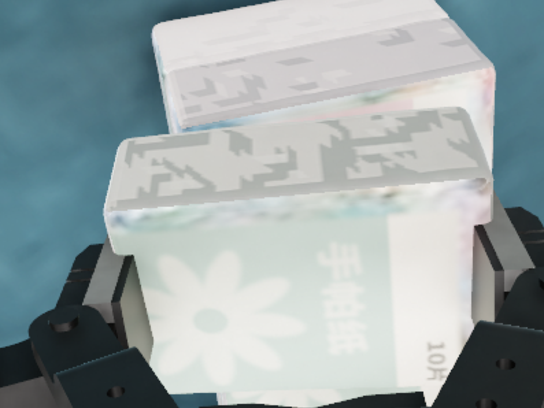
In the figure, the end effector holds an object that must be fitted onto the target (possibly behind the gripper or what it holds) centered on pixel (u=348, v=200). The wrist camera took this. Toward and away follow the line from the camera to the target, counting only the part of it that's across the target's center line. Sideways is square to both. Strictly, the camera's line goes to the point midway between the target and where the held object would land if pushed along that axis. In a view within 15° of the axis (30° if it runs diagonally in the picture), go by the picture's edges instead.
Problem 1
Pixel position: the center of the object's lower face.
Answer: (301, 221)
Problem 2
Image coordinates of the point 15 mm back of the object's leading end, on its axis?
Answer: (304, 265)
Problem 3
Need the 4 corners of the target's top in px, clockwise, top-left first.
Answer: (179, 131), (501, 67), (490, 259), (213, 317)
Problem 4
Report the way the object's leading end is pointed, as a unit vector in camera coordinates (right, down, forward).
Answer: [0.03, -0.58, 0.82]
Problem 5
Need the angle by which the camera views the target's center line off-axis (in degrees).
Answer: 39.1 degrees
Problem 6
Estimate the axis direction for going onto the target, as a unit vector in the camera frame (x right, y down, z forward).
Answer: [-0.16, -0.56, 0.81]
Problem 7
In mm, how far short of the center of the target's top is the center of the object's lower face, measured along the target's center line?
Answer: 7.9 mm
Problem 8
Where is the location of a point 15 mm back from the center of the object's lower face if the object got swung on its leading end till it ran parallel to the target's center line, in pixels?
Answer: (319, 264)
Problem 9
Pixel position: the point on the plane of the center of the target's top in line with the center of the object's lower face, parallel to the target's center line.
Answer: (293, 200)
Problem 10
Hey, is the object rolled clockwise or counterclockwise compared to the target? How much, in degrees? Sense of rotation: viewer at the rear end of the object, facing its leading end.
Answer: 0.0 degrees
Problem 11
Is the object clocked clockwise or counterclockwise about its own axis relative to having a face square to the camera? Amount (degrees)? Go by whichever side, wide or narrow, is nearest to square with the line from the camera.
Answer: Counterclockwise, 1.0 degrees
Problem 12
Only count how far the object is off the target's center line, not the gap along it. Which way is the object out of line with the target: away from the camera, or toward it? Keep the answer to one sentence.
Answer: It is out of line toward the camera.
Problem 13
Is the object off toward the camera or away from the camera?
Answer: toward the camera
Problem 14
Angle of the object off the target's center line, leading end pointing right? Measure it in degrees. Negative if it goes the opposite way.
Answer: +10.5
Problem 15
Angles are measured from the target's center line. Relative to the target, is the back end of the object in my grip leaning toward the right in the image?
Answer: No
